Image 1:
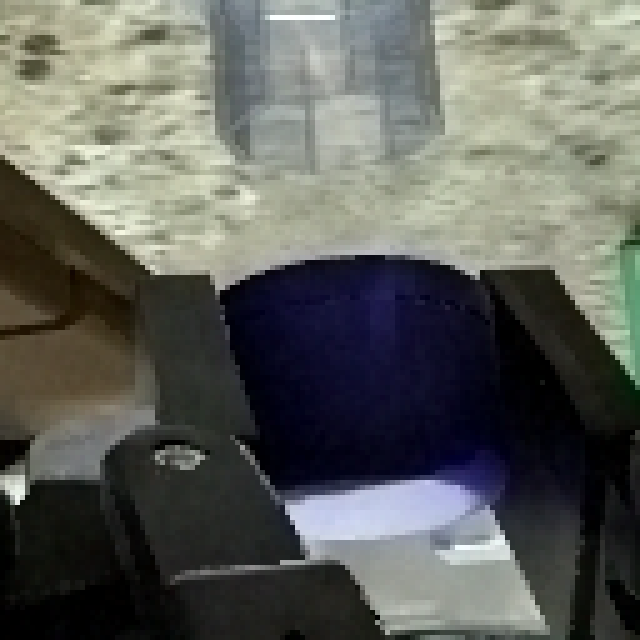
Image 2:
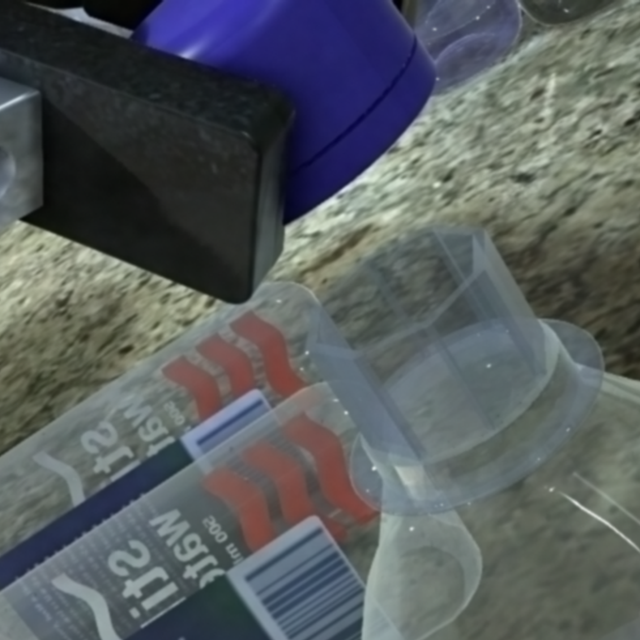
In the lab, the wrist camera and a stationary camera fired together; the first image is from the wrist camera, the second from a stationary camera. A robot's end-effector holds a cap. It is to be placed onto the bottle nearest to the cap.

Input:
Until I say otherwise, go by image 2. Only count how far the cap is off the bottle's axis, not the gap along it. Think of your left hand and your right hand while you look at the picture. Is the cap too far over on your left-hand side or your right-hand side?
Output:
It's too far over on the right-hand side.
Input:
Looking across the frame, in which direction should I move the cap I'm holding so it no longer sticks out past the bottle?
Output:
To the left.
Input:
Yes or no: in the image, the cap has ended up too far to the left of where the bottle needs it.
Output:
No
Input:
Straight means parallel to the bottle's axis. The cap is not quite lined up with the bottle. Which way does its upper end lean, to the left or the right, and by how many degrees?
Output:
To the left, 5.2°
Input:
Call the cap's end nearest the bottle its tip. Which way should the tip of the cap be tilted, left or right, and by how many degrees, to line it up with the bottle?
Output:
Left, 5.2 degrees
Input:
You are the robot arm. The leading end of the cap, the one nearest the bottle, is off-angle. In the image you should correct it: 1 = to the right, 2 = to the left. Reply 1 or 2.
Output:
2
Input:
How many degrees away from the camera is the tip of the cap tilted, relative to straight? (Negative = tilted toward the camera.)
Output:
-3.2°
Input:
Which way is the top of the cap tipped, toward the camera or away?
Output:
away
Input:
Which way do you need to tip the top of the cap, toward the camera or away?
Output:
toward
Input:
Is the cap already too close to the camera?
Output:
Yes
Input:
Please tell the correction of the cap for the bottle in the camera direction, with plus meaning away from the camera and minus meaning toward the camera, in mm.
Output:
+1 mm
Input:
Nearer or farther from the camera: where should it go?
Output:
farther
